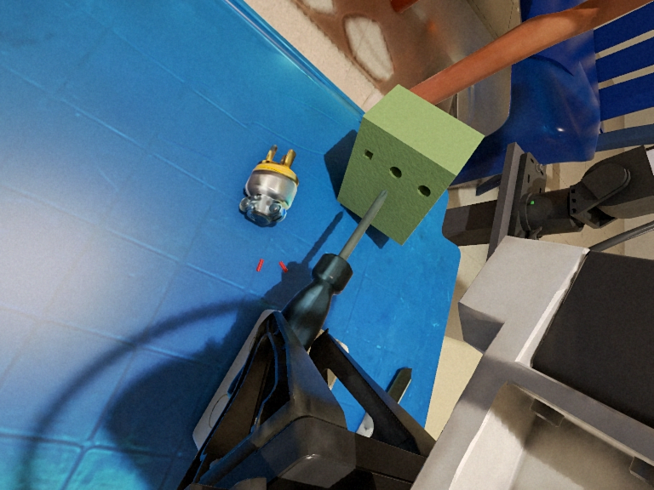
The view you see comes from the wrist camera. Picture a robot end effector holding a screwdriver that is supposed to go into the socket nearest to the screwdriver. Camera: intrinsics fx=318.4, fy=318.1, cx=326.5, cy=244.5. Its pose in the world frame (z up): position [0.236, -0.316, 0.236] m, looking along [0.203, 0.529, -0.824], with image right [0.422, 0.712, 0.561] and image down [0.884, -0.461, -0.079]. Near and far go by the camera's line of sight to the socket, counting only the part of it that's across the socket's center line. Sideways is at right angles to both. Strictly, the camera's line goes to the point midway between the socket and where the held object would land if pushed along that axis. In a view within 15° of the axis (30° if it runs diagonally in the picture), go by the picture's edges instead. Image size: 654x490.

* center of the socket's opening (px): (395, 172)
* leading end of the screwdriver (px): (386, 190)
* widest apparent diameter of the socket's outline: 14 px
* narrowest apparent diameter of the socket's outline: 10 px
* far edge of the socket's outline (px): (392, 176)
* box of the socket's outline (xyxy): [389, 166, 401, 178]
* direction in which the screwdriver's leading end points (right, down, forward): [0.50, -0.72, 0.48]
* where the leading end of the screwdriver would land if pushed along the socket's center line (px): (397, 176)

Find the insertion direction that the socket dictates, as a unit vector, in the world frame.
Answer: [-0.25, 0.97, 0.00]

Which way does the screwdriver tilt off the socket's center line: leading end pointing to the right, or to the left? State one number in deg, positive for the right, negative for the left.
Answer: -5.7

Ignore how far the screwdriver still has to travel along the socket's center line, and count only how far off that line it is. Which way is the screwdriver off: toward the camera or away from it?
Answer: Away from the camera, 2 mm.

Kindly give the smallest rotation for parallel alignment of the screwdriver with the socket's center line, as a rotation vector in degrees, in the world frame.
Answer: [3, 1, -5]
